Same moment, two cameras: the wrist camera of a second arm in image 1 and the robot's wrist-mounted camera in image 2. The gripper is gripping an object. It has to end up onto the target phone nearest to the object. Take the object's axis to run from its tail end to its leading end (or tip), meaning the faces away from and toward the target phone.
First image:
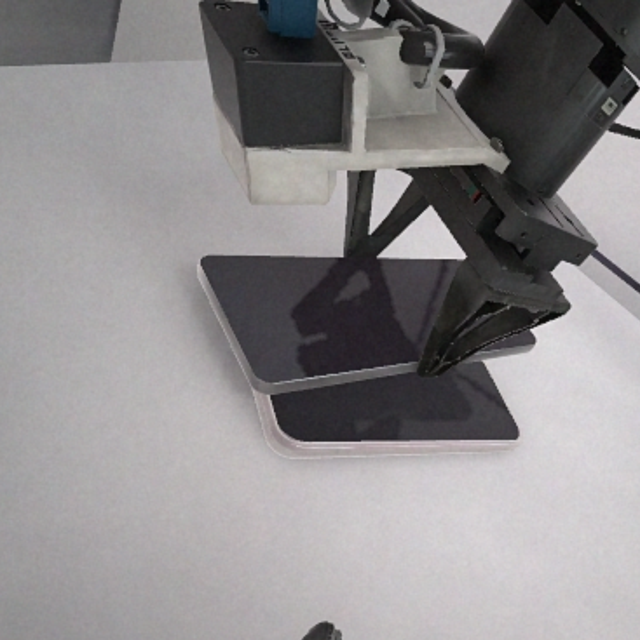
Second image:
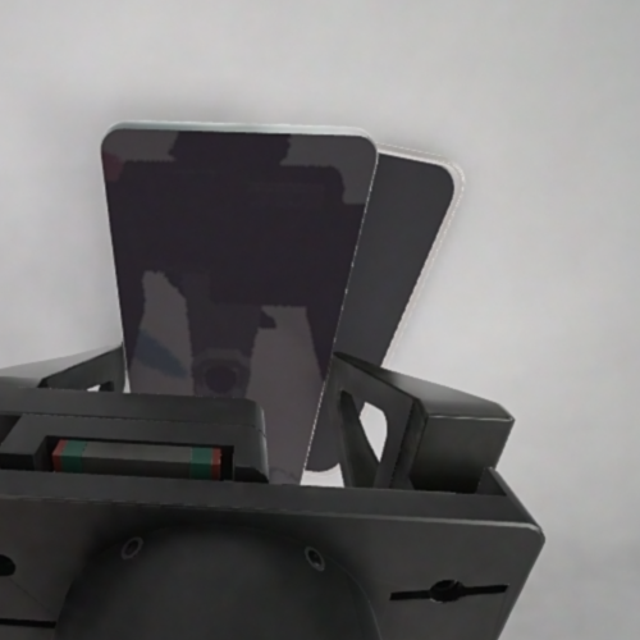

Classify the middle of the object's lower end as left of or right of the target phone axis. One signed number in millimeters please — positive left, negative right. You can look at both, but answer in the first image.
26.7
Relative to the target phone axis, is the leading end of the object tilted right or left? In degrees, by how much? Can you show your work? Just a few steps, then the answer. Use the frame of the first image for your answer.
Leading end at (392, 317)
10 mm back along its center line: (398, 304)
If it were straight, that would be at (401, 304)
The difference has a component of 2.1 px left
At about 1.99 px/mm, that's 2.1 / 1.99 = 1.1 mm
Its tail end leans asin(1.1 / 10) = 6° that way, so its leading end points right
Final answer: right, 6°
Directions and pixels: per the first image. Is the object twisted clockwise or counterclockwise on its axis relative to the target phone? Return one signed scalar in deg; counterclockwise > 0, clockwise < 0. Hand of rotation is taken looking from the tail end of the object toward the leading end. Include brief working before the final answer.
Across its leading end, its midline runs from (222, 330) to (503, 309)
Matched to the target phone, that would run from (214, 307) to (512, 324)
So it's rolled about 9° counterclockwise
Final answer: 9
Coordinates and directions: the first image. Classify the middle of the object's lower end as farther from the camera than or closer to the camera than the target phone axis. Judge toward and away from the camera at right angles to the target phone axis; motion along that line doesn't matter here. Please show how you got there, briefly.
The first image: leading end at (392, 317), target phone at (405, 387)
The second image: leading end at (226, 354), target phone at (306, 334)
Let g be the gap along the axis, d the offset away from the first image's camera, and s the offset to the right in the first image
s ≈ -26.7 mm
In the first image it looks 25.3 mm out along the axis: 0.79 g + 0.61 d + 0.04 s = 25.3
In the second image it looks -1.8 mm out along the axis: 0.5 g - 0.84 d - 0.23 s = -1.8
Solving: g = 17.9 mm, d = 20.1 mm
Final answer: farther
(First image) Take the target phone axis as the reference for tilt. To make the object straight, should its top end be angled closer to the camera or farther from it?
It should be angled farther from the camera.
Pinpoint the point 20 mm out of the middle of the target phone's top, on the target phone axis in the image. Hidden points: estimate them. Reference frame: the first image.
(424, 362)
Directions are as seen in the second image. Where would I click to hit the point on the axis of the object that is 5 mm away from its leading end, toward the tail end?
(225, 363)
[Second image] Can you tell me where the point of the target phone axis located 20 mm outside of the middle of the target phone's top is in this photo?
(314, 359)
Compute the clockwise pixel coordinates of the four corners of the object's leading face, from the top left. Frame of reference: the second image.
(103, 118), (376, 126), (295, 486), (144, 478)
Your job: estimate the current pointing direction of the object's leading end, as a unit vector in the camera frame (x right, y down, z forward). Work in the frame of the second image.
[0.05, -0.60, 0.80]
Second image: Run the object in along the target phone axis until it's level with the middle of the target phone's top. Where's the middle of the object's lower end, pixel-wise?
(226, 332)
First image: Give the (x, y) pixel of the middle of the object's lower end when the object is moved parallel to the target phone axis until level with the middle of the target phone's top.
(377, 340)
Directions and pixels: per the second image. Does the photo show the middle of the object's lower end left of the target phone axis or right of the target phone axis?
left
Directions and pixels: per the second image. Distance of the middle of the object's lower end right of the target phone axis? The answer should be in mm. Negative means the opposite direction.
-32.7
